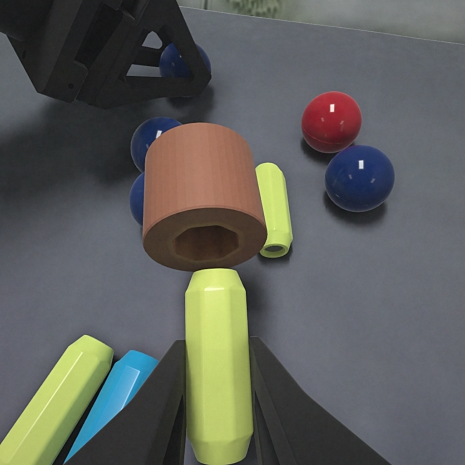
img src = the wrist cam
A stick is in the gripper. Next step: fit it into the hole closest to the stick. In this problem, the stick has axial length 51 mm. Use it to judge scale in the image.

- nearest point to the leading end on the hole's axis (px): (207, 259)

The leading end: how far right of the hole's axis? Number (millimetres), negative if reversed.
+1.9

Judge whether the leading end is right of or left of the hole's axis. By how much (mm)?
right, 1.9 mm
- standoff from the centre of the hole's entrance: 5.1 mm
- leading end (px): (215, 271)

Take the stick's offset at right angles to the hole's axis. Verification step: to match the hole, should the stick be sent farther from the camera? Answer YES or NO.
NO

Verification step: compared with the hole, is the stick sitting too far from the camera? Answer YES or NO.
YES

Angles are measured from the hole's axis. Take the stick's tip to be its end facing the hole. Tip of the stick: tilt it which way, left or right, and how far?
3.1° to the left

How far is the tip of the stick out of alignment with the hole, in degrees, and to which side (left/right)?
3.1 degrees, right
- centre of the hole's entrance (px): (206, 244)
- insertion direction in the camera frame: [-0.11, -0.84, 0.54]
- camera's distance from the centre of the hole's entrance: 10.5 cm
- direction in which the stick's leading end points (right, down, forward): [-0.05, -0.96, 0.27]
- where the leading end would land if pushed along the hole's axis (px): (213, 257)

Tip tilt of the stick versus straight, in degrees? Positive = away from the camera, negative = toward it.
-17.1°

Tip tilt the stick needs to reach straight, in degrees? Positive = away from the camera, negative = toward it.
+17.1°
